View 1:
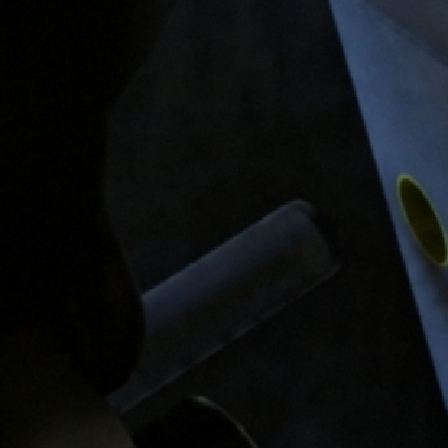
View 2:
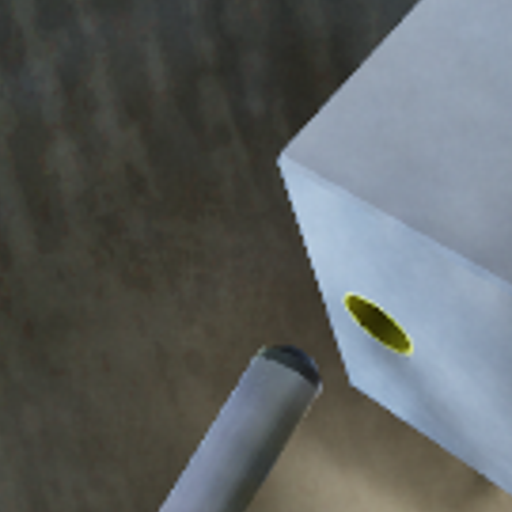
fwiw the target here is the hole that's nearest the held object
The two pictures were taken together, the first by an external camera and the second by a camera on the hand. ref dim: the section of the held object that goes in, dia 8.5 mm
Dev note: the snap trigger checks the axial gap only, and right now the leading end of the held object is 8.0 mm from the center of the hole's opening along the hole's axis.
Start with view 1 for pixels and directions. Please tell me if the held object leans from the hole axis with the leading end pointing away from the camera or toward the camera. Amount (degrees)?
away, 10 deg

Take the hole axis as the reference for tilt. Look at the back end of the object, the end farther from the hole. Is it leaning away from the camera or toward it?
Toward it

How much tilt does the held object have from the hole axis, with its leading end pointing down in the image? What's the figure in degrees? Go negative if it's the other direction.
-7

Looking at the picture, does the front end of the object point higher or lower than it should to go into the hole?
higher

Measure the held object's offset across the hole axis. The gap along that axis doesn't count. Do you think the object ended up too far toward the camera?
No
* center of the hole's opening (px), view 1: (423, 220)
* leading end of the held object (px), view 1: (332, 225)
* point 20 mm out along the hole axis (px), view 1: (248, 304)
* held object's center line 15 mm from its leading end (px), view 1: (217, 299)
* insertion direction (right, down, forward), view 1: [0.86, -0.42, 0.31]
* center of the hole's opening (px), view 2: (377, 324)
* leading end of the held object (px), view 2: (301, 351)
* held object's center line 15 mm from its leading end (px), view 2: (234, 460)
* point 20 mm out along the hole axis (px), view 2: (258, 452)
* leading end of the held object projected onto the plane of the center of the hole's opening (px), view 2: (349, 299)
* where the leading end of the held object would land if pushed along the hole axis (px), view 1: (401, 192)
